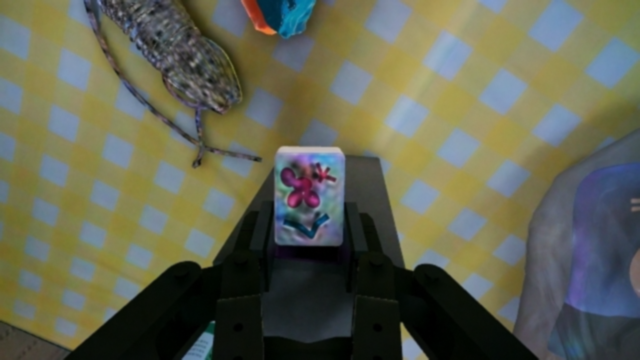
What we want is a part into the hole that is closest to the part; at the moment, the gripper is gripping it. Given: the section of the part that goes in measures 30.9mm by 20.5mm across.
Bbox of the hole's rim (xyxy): [269, 230, 340, 262]
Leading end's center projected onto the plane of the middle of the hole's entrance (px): [308, 245]
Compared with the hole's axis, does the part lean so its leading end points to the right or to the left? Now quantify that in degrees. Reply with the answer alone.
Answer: 1° right
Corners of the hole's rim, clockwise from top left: [279, 230], [340, 236], [338, 262], [269, 255]
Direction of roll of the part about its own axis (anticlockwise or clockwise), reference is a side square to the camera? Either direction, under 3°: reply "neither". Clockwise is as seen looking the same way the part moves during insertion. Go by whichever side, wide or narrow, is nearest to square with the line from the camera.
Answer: neither
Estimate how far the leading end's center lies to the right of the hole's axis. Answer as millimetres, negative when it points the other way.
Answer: 1
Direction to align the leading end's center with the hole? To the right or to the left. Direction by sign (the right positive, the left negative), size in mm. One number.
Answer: -1
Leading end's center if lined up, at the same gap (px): [307, 237]
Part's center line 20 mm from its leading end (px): [309, 197]
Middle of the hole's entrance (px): [307, 245]
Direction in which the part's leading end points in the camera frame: [-0.04, 0.97, 0.24]
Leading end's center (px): [308, 237]
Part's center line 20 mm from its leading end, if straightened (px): [310, 200]
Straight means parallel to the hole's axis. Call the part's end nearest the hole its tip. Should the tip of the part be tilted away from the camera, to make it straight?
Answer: Yes
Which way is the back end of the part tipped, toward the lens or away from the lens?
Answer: Away from the lens
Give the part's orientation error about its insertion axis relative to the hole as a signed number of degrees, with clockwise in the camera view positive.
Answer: -7°
